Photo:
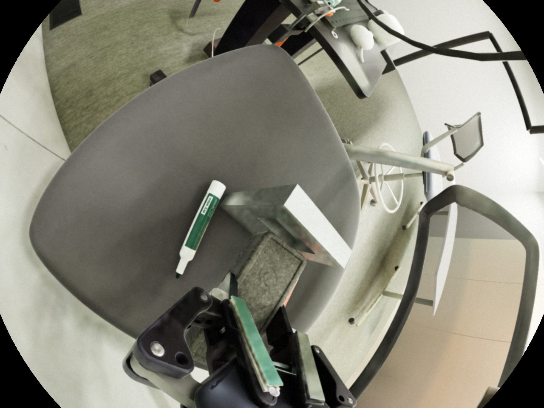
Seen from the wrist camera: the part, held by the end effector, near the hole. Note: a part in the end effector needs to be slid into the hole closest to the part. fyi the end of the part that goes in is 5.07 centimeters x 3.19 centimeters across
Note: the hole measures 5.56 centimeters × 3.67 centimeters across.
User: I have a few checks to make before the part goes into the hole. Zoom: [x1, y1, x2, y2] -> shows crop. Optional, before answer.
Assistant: [210, 190, 360, 340]
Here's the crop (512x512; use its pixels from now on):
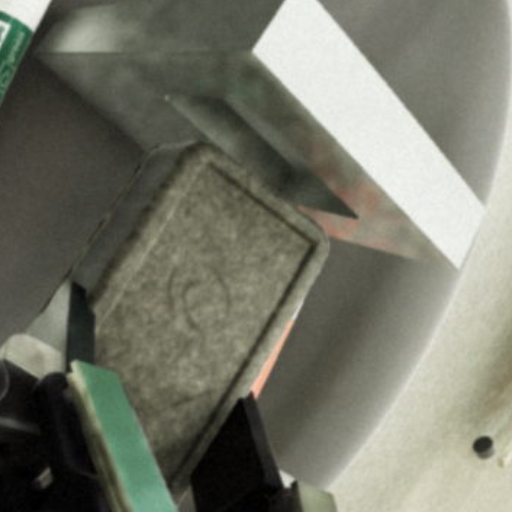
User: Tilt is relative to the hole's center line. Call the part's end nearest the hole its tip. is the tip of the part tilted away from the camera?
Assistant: yes
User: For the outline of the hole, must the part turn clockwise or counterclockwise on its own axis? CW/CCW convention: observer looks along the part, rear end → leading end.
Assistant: Clockwise
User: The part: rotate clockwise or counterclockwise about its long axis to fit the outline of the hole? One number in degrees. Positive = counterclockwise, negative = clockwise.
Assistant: -11
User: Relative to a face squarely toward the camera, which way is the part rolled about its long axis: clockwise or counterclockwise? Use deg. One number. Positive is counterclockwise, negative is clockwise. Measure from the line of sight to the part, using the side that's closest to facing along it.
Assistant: -25
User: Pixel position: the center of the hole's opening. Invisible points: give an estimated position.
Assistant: (262,158)
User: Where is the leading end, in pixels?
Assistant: (245,185)
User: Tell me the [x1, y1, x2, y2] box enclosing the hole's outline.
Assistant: [159, 92, 364, 221]
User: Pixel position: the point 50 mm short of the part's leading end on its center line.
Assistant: (147,344)
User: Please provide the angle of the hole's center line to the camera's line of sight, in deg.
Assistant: 74°
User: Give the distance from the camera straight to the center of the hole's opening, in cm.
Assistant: 18.8 cm
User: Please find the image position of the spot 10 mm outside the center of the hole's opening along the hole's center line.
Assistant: (243,188)
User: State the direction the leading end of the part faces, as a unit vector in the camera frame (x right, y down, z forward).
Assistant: [0.51, -0.77, 0.39]
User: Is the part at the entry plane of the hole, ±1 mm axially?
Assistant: No
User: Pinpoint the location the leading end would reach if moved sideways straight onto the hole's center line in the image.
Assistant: (246,184)
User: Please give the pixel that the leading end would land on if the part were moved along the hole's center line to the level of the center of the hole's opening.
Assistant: (261,159)
